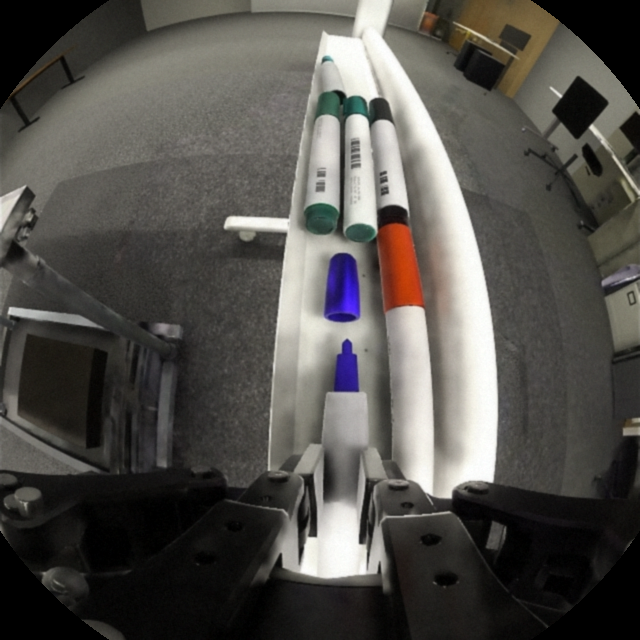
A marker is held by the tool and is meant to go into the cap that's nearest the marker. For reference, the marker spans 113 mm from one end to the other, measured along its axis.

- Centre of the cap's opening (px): (341, 317)
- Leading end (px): (347, 338)
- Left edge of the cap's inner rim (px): (327, 317)
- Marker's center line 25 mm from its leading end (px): (346, 400)
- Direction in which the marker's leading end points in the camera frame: [0.03, -0.95, 0.32]
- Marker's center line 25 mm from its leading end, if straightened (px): (345, 400)
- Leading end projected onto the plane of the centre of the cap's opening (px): (347, 317)

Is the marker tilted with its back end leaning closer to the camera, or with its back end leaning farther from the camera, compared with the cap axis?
Closer

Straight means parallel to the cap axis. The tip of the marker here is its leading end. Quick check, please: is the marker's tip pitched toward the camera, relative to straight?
No

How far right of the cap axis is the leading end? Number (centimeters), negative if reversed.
0.23

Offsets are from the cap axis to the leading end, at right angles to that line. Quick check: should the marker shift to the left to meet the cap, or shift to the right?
It should shift to the left.

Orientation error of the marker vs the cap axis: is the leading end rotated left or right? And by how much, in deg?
1 degree left
